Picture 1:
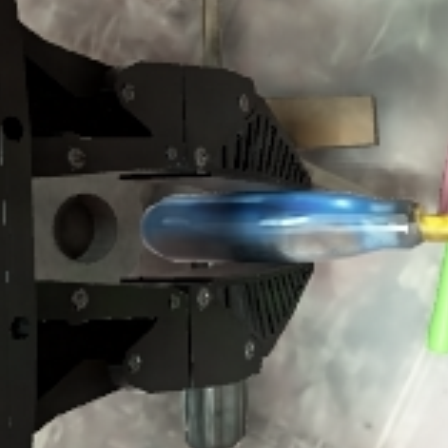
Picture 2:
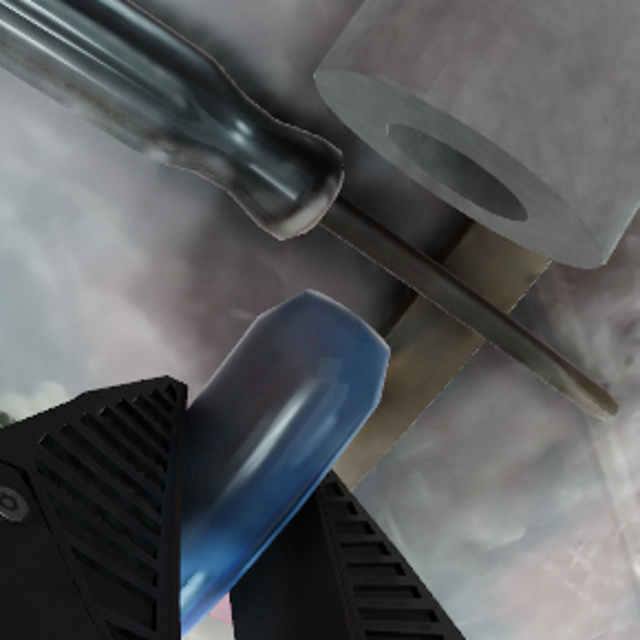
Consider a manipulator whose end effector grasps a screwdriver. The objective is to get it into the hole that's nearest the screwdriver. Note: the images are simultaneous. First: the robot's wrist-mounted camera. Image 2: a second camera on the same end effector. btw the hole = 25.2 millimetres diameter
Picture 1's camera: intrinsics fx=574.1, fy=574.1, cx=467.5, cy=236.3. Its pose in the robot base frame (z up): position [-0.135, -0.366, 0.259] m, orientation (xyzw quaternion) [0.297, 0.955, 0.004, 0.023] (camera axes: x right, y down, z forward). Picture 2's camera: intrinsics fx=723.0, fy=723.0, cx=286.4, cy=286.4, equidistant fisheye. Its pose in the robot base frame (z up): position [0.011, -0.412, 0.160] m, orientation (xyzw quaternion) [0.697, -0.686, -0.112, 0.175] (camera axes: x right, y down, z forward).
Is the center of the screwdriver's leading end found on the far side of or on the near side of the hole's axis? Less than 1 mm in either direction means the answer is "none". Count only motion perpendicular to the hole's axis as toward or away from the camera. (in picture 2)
far side

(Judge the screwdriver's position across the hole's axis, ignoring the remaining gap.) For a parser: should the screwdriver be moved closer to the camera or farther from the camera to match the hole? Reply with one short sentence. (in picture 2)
It should be moved closer to the camera.

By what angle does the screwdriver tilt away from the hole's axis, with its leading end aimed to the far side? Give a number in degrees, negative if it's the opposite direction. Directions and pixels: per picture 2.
-8.6

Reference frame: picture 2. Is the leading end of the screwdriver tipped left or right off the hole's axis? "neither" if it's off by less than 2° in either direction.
right

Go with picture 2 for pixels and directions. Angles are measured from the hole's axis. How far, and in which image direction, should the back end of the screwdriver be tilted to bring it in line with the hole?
3.1° to the right

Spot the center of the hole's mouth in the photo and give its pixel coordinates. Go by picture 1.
x=87, y=228

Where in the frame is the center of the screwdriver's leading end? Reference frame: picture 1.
x=152, y=228

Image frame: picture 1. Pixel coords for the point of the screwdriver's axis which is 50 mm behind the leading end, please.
x=287, y=227

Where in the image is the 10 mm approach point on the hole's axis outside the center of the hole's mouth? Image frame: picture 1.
x=109, y=228

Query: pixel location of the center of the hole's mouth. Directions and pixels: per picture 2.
x=456, y=173

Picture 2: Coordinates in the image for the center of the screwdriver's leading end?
x=354, y=313

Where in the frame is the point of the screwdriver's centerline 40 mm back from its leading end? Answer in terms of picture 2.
x=210, y=499

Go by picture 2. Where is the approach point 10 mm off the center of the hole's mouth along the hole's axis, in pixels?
x=420, y=228

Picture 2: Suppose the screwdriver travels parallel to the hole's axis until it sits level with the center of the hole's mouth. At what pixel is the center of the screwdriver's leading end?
x=447, y=172

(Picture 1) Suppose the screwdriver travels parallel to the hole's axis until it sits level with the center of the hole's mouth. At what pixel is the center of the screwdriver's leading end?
x=94, y=228

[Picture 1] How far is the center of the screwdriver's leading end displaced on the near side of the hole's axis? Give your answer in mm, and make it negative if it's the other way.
-3.0

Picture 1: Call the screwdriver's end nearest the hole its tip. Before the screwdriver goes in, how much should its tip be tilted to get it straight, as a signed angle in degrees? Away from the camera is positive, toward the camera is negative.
+9.1°
